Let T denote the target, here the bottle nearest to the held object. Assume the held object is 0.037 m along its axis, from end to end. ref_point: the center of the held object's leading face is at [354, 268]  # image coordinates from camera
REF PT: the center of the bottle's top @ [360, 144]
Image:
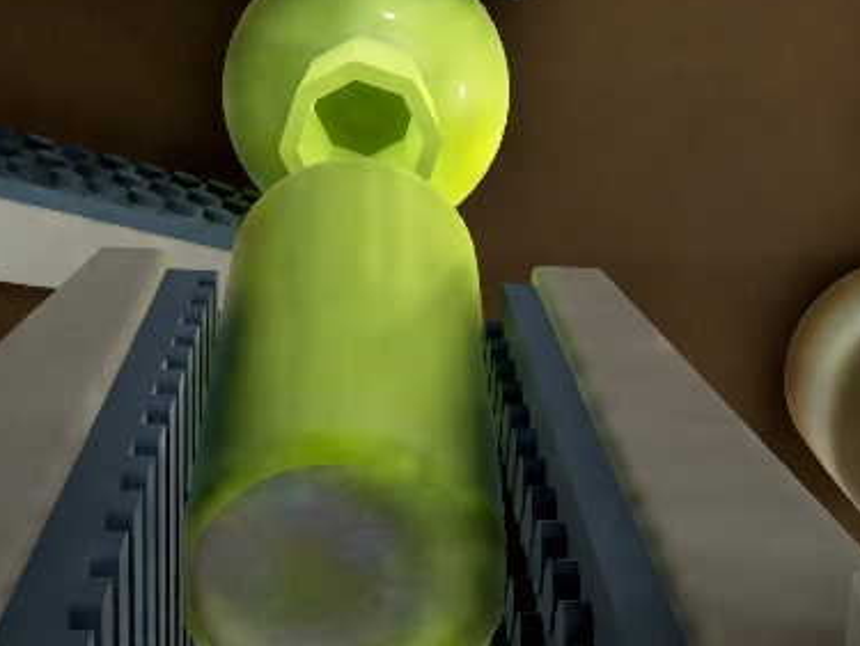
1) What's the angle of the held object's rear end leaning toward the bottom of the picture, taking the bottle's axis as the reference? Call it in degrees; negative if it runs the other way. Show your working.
Leading end at [354, 268]
30 mm back along its center line: [343, 516]
If it were straight, that would be at [347, 375]
The difference has a component of 146.8 px toward the bottom of the picture
At about 18.26 px/mm, that's 146.8 / 18.26 = 8.0 mm
Its rear end leans asin(8.0 / 30) = 15° that way, so its leading end points toward the top of the picture
=> 15

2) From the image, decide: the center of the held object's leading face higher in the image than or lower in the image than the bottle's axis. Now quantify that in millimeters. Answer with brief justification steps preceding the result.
Leading end at [354, 268], bottle at [360, 144]
Gap along the axis ≈ 20.5 mm
Pushed straight on, it lands at [357, 221]
Its miss has a component of 77.2 px toward the bottom of the picture
Scale that way ≈ 12.72 px/mm
Offset = 77.2 / 12.72 = 6.1 mm
=> Lower, 6.1 mm

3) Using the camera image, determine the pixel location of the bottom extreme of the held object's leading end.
[355, 375]

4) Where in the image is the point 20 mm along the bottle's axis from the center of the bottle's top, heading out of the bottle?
[358, 178]

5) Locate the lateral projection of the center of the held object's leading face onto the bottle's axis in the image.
[358, 179]
